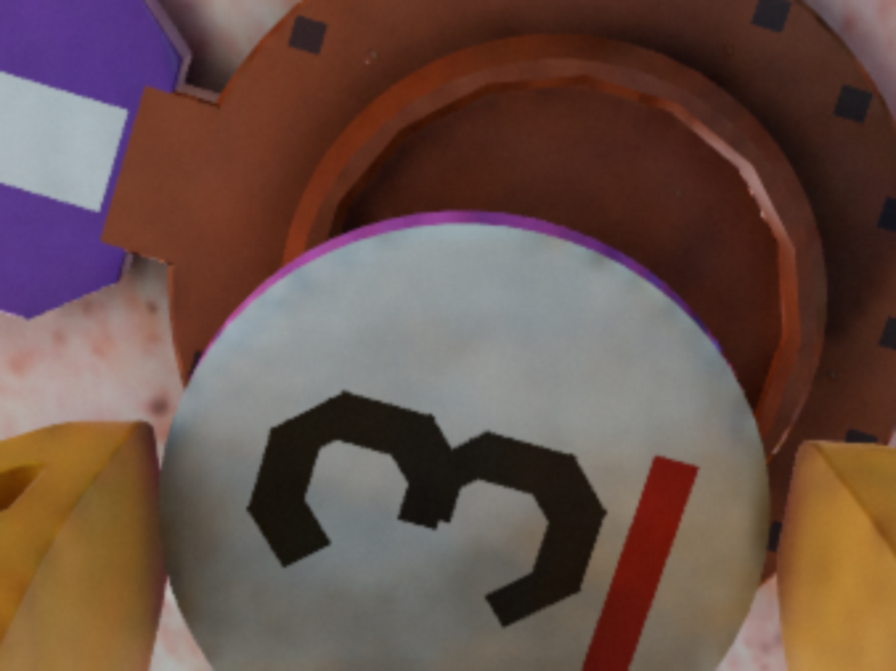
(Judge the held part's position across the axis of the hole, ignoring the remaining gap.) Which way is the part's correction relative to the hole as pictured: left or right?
Right
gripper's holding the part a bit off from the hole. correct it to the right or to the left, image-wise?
to the right
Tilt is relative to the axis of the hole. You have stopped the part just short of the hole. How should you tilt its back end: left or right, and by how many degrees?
Right, 2°
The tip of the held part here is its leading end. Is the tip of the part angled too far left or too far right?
Too far right
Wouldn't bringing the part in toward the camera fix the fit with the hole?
Yes
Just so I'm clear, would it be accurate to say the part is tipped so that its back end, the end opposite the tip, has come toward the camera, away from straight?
No
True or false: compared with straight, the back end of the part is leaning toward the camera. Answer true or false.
false
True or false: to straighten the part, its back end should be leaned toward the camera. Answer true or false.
true
